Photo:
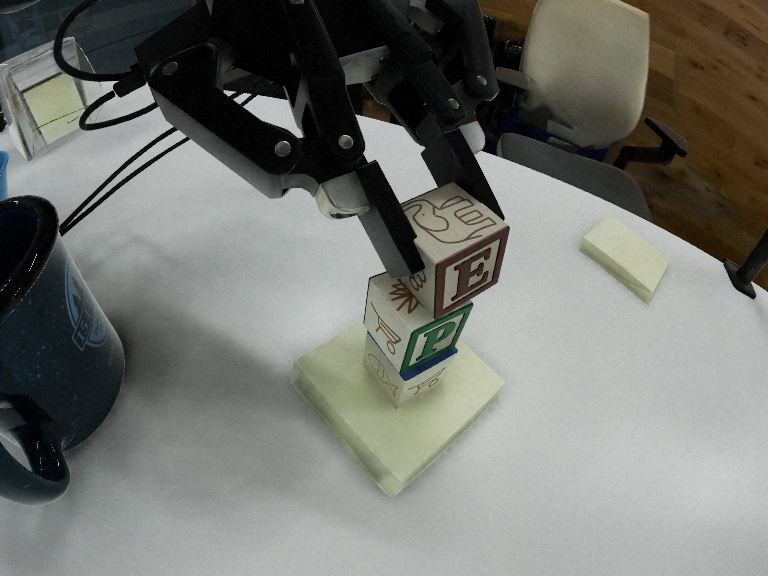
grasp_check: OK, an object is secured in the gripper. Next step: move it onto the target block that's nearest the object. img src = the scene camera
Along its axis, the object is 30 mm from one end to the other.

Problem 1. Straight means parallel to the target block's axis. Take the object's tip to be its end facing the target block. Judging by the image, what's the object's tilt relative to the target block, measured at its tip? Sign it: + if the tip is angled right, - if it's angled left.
9°
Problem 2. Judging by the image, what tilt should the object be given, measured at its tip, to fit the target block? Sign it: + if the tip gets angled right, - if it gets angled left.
-9°
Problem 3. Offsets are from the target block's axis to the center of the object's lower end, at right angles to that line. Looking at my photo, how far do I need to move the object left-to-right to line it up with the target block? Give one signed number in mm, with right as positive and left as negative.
-6.3 mm
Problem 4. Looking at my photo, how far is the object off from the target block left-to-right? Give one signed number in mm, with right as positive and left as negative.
+6.3 mm
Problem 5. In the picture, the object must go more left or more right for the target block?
More left
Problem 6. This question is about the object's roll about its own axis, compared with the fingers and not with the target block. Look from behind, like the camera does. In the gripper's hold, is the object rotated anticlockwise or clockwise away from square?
It's rotated clockwise by 2 degrees.
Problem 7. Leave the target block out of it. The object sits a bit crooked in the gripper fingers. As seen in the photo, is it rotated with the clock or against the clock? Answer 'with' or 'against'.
with
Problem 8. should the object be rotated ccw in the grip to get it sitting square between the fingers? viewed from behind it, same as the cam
yes
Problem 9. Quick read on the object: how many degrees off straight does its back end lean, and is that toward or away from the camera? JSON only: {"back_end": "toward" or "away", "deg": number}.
{"back_end": "toward", "deg": 9}
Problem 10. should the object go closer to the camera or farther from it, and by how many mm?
closer to the camera, 6.3 mm
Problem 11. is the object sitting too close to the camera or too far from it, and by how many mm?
too far from the camera, 6.3 mm
